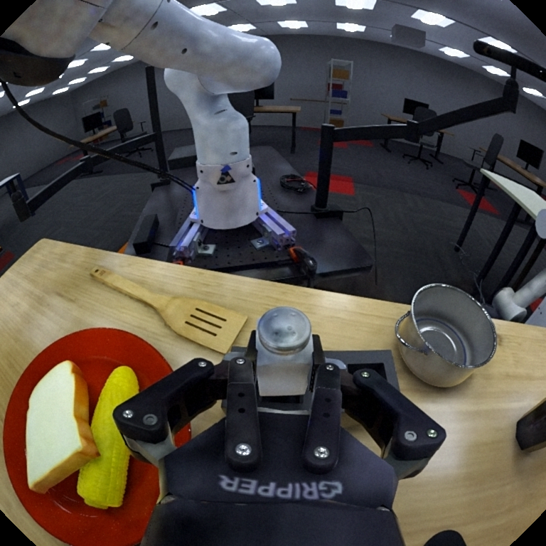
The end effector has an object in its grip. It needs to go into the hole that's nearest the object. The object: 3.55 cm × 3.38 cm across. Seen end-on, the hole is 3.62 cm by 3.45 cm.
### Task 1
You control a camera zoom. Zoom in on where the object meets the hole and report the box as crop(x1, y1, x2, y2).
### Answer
crop(220, 310, 370, 460)
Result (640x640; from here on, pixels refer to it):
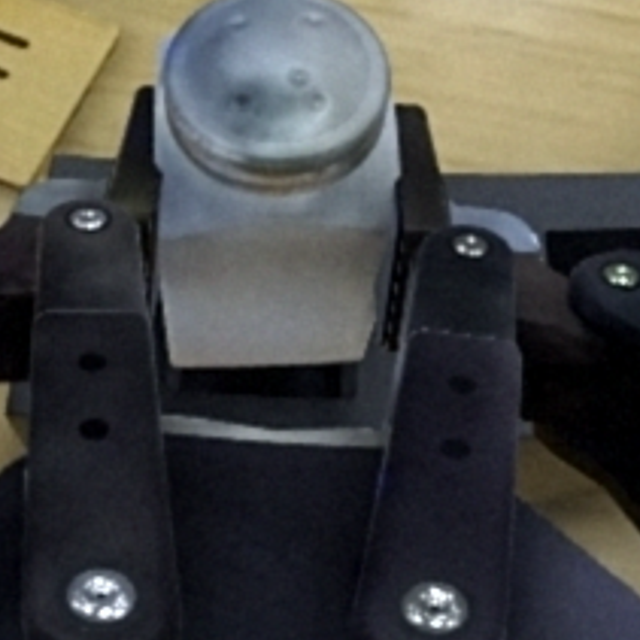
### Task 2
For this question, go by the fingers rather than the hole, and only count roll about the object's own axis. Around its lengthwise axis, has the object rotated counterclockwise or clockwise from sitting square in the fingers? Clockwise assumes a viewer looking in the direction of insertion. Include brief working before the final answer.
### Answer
Across its leading end, its midline runs from (171, 279) to (355, 274)
Square in the fingers, that would run from (171, 271) to (355, 282)
So it's rolled about 6° counterclockwise
Final answer: counterclockwise
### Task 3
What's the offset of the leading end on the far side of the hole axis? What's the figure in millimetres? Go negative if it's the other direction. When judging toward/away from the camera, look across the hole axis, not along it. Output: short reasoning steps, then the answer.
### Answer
Leading end at (263, 278), hole at (266, 307)
Gap along the axis ≈ 8.2 mm
Pushed straight in, it lands at (262, 295)
Its miss has a component of 11.8 px away from the camera
Scale that way ≈ 4.7 px/mm
Offset = 11.8 / 4.7 = 2.5 mm
Final answer: 2.5
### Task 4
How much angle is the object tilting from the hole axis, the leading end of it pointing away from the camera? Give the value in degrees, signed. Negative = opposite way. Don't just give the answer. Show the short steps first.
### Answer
If it were straight, the object would be seen about 25° from end-on
It's seen about 25° from end-on
Its top leans 25 - 25 = 0°
Final answer: 0
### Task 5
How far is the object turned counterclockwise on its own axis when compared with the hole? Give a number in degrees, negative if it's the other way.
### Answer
5
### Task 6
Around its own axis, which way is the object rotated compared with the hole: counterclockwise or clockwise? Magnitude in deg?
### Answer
5° counterclockwise
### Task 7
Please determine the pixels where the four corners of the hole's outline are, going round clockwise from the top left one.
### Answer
(182, 220), (357, 228), (357, 399), (165, 390)
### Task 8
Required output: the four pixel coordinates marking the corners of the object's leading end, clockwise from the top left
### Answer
(171, 197), (347, 192), (363, 362), (170, 368)
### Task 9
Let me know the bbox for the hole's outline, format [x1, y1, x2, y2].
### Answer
[165, 220, 357, 399]
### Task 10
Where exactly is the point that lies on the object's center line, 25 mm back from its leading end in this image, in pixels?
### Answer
(268, 215)
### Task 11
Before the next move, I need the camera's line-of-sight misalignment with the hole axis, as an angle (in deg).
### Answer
24
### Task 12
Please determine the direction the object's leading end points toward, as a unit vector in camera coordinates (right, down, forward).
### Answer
[0.00, 0.75, 0.66]
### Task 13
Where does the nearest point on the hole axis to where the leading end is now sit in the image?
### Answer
(267, 290)
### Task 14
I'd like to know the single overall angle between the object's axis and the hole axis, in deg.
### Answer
0
